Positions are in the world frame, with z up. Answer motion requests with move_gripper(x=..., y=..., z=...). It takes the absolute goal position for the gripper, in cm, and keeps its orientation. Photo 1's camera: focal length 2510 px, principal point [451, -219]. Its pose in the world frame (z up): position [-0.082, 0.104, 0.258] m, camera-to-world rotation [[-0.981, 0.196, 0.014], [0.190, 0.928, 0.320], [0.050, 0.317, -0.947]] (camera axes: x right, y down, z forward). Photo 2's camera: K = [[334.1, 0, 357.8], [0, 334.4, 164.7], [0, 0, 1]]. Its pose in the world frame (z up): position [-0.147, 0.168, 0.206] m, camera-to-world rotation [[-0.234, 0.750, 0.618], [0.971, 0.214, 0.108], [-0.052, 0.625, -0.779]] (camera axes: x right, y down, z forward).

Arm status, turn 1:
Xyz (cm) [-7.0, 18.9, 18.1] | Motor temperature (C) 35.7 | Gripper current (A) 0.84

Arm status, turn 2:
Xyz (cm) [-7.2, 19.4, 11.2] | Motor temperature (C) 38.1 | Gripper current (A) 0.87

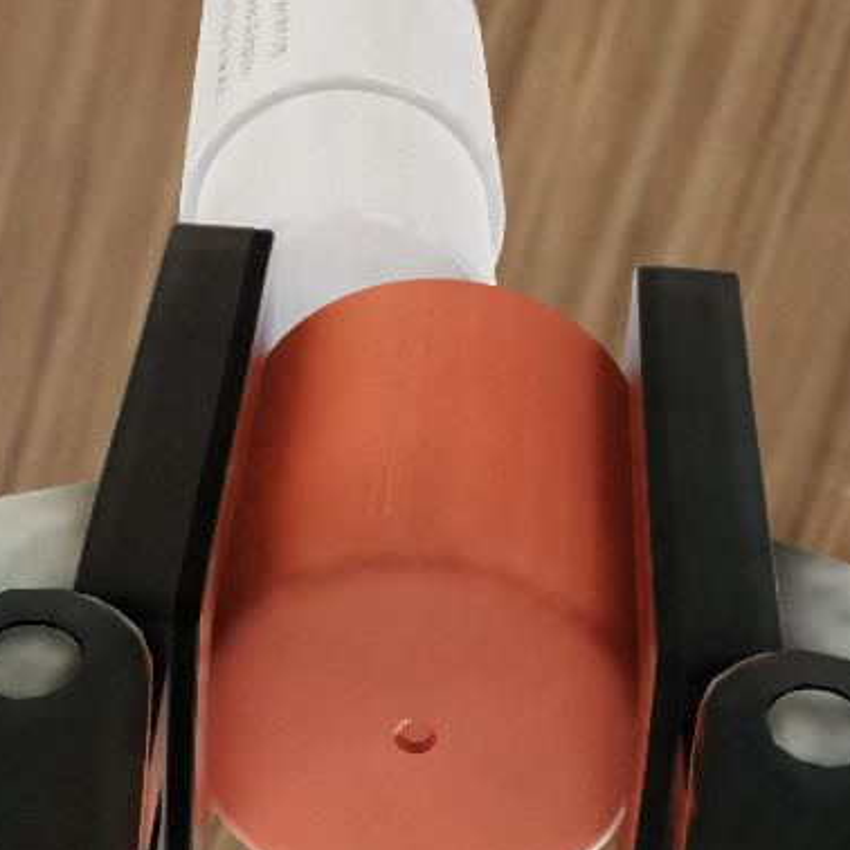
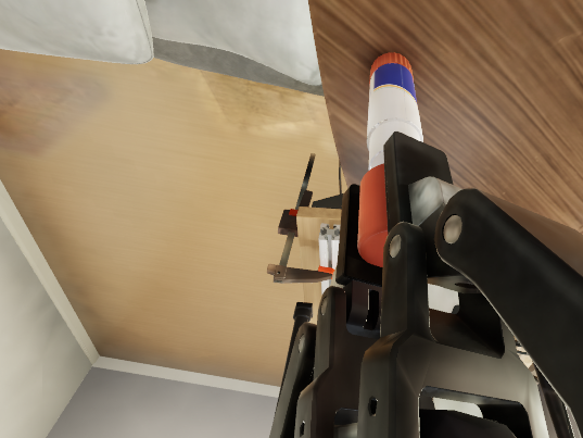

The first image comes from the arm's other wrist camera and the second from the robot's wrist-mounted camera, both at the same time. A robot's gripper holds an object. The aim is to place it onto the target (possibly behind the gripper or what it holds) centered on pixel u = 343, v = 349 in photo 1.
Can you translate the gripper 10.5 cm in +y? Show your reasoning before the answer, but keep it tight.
Now at [-7.2, 19.4, 11.2]
Move by [0.0, 10.5, 0.0]
x: -7.2 + 0.0 = -7.2
y: 19.4 + 10.5 = 29.9
z: 11.2 + 0.0 = 11.2
=> move_gripper(x=-7.2, y=29.9, z=11.2)

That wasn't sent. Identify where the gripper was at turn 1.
[-7.0, 18.9, 18.1]
